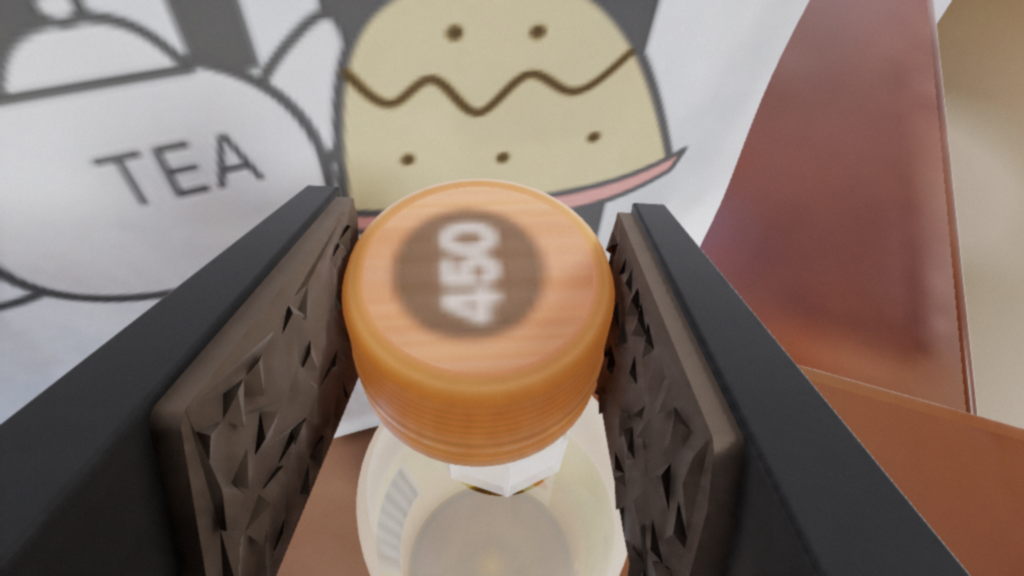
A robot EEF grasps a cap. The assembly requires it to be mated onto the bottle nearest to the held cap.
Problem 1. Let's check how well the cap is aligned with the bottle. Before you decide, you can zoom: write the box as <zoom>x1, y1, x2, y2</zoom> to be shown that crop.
<zoom>210, 86, 700, 576</zoom>
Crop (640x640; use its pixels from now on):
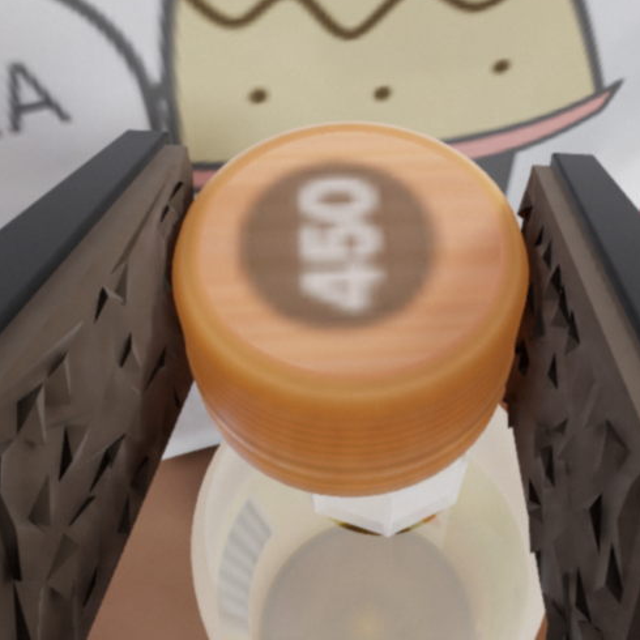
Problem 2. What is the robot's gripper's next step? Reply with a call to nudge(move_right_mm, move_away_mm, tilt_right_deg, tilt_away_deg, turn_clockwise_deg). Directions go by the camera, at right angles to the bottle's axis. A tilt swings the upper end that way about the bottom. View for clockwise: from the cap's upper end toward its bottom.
nudge(3.7, 4.2, 0, -1, 0)
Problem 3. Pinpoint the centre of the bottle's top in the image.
(384, 395)
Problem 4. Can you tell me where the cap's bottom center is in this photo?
(352, 348)
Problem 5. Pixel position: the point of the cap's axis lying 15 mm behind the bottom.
(352, 266)
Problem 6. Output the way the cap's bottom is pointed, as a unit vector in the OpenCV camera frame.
[-0.04, 0.57, 0.82]
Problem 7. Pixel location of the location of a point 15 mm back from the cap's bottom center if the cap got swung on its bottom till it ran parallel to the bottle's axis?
(352, 268)
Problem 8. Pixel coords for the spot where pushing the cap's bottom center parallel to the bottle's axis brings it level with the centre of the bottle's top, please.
(353, 425)
